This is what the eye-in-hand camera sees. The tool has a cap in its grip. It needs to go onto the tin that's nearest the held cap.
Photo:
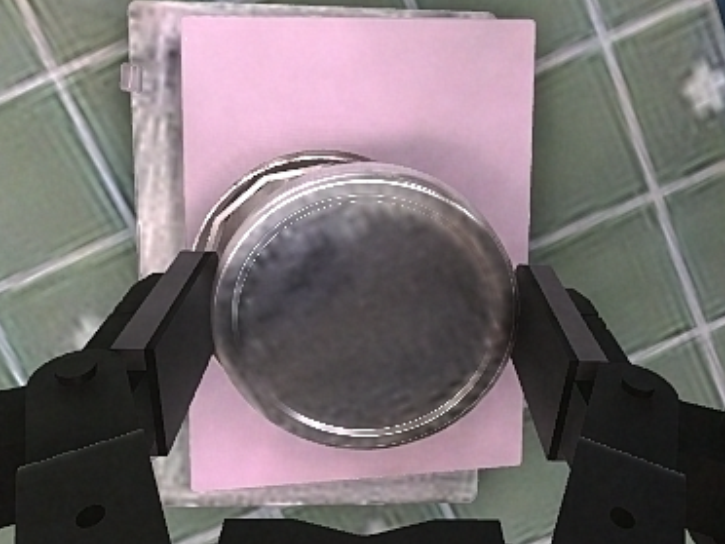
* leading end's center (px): (367, 305)
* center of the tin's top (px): (322, 288)
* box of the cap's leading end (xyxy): [219, 162, 511, 427]
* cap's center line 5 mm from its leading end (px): (367, 315)
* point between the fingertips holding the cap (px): (368, 295)
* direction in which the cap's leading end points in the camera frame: [-0.06, -0.30, 0.95]
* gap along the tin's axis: 8.5 mm
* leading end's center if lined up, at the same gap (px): (318, 298)
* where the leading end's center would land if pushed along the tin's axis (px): (368, 294)

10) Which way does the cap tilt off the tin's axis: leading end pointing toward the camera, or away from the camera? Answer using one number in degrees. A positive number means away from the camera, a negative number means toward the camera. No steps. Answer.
-9

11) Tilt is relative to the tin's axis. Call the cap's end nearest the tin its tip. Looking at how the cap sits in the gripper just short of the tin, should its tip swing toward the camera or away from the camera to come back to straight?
Its tip should swing 9° away from the camera.
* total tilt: 9°
